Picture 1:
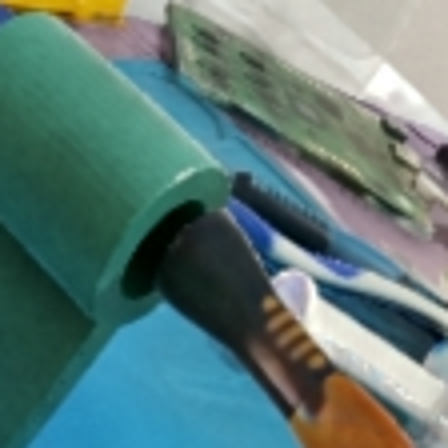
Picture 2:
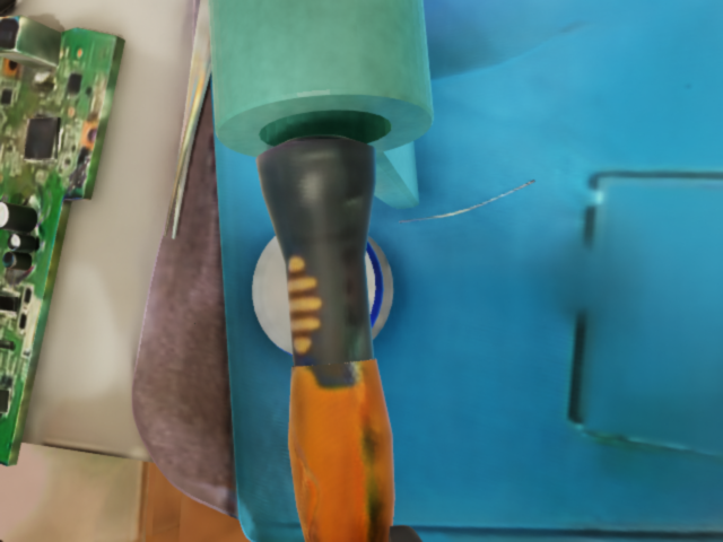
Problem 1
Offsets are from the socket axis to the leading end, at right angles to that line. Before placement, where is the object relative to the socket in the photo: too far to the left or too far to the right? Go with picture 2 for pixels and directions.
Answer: It's too far to the left.
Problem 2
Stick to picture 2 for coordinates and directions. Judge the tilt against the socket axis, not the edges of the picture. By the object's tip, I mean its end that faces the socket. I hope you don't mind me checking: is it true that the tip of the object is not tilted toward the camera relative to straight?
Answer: No
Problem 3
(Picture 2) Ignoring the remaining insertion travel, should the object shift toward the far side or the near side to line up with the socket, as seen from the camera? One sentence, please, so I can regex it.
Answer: It should shift toward the far side.
